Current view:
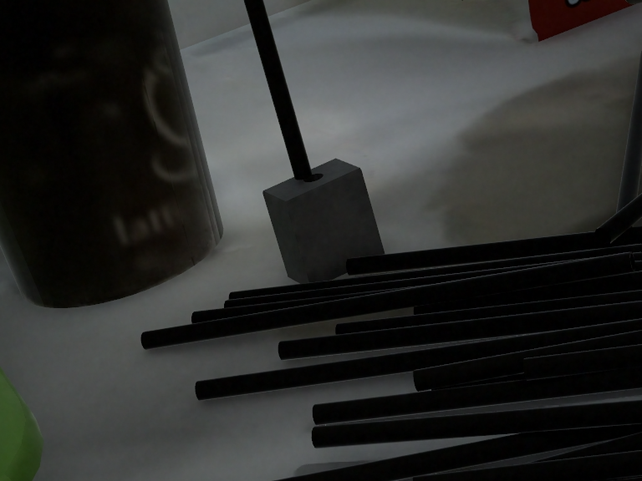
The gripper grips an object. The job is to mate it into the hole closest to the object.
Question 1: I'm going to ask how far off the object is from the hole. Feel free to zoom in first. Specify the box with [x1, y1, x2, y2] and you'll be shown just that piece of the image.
[220, 60, 390, 230]
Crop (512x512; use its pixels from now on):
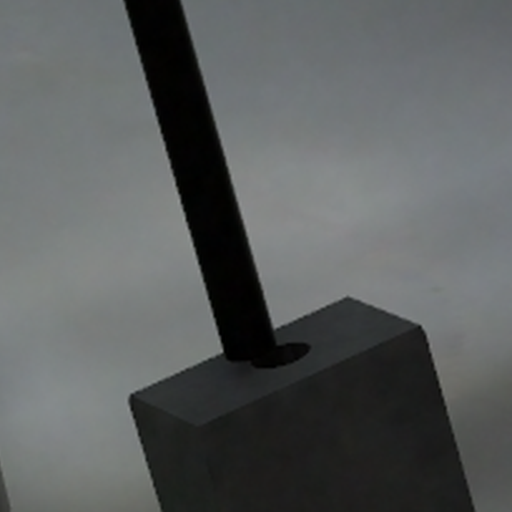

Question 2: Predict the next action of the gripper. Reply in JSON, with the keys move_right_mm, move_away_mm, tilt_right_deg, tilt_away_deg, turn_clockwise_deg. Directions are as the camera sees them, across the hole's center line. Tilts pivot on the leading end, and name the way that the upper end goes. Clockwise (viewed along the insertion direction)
{"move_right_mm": 2.1, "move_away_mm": -1.6, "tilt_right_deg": 0, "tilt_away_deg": 1, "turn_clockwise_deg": 0}

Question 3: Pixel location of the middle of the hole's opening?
(280, 355)

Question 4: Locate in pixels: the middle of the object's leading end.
(251, 350)

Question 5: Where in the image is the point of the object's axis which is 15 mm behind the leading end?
(201, 174)

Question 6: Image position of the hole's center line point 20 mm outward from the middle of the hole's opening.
(212, 119)

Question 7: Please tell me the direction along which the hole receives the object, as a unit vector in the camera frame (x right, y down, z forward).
[0.26, 0.89, 0.37]

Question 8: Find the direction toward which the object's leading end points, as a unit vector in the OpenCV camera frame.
[0.25, 0.89, 0.38]

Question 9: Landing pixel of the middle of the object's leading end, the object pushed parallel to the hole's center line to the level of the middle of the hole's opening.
(253, 356)

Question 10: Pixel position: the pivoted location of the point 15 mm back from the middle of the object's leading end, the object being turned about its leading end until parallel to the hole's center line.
(200, 174)
